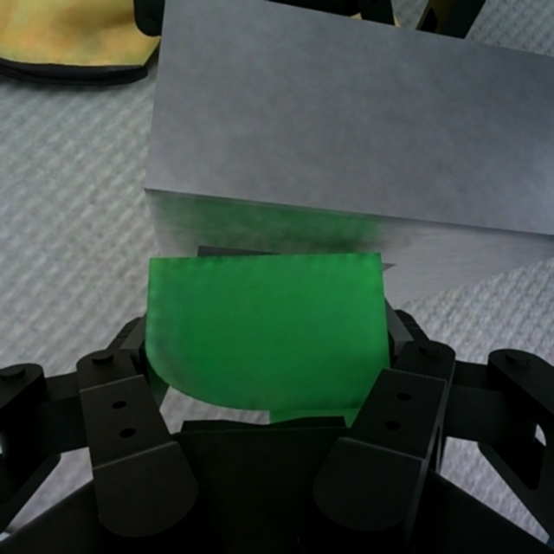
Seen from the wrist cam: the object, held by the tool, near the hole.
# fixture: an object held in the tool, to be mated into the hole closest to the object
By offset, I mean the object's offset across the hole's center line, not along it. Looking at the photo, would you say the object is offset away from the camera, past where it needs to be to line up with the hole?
No
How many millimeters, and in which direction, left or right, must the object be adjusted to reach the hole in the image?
4.3 mm, right
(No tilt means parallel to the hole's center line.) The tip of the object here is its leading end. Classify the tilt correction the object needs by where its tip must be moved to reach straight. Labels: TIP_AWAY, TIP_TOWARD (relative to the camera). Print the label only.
TIP_TOWARD
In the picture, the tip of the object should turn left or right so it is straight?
right
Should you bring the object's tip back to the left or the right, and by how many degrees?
The right, 4°
